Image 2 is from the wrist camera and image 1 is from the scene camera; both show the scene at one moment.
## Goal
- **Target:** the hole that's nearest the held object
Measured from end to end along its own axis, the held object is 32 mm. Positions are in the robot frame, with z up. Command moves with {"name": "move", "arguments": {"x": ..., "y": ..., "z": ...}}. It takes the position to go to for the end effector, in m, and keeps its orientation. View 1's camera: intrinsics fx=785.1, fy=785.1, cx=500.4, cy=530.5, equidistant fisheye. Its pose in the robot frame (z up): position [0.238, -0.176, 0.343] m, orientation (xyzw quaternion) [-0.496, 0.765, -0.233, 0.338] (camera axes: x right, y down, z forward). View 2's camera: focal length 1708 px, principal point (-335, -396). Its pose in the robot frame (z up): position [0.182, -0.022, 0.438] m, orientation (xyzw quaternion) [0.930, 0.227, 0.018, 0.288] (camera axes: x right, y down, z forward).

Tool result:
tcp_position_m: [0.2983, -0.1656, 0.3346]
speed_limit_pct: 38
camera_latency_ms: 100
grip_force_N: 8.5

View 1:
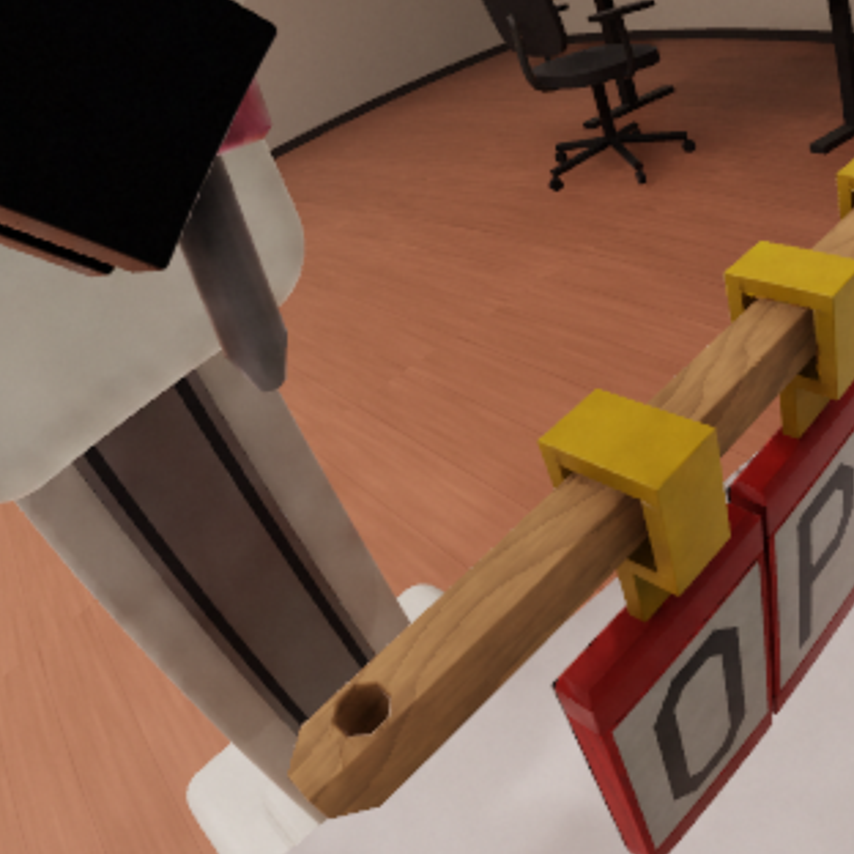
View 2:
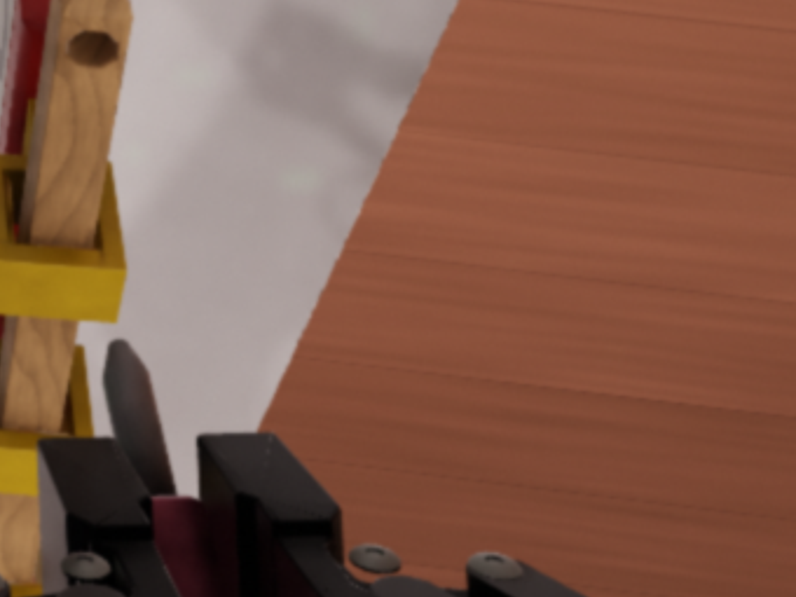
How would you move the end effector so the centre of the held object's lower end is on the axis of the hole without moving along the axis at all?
{"name": "move", "arguments": {"x": 0.2939, "y": -0.1572, "z": 0.3346}}
